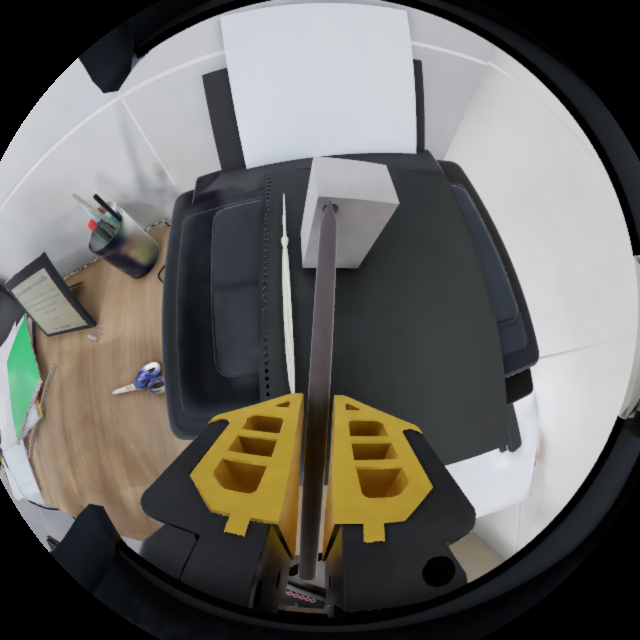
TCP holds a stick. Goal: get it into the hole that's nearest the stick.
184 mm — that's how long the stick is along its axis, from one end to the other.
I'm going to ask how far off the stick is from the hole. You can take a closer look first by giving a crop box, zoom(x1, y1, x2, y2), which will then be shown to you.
zoom(290, 150, 390, 250)
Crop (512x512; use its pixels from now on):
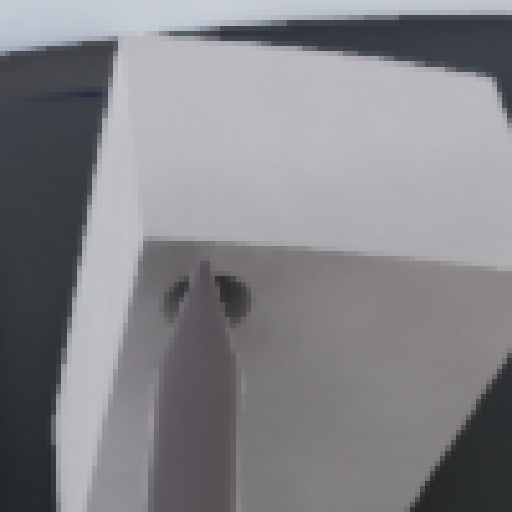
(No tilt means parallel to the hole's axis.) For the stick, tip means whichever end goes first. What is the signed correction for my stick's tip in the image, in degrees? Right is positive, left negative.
-8°
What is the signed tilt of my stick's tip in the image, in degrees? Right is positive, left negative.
8°
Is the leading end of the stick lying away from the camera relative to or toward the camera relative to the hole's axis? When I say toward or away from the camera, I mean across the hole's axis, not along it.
Toward
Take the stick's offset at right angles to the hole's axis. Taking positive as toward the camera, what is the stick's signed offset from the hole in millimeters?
+8.7 mm
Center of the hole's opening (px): (207, 303)
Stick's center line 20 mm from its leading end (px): (195, 420)
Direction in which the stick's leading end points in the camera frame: [0.06, -0.97, 0.25]
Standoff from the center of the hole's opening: 1.6 mm
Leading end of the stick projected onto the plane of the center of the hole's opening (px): (202, 250)
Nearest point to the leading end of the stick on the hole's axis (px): (208, 315)
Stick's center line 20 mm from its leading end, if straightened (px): (226, 420)
